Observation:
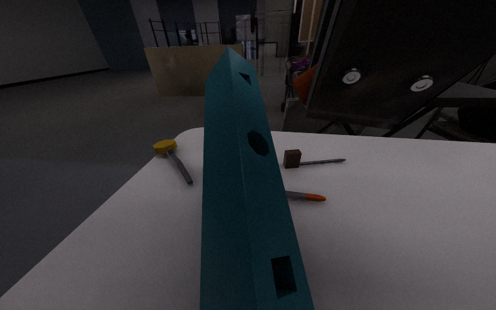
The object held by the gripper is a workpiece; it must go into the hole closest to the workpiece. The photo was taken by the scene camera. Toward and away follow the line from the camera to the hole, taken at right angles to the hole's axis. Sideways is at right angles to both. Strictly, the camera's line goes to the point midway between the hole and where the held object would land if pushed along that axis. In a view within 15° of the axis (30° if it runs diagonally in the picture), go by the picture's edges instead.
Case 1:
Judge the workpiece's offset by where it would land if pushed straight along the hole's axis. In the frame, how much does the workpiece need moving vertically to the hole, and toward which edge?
5.0 mm, toward the bottom edge
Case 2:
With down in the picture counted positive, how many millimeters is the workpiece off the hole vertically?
-5.0 mm
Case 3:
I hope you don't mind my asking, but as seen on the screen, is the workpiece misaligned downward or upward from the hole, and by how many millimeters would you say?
Upward, 5.0 mm
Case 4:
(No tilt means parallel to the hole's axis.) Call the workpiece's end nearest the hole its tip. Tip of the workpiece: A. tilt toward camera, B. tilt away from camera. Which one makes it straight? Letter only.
B
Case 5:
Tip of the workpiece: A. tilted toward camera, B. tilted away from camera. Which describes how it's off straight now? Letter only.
A
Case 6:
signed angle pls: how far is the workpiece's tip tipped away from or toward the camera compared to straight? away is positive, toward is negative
-5°
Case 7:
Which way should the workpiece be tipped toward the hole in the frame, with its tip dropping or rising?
dropping
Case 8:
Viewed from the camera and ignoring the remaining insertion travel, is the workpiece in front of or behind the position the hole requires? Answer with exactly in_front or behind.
in_front
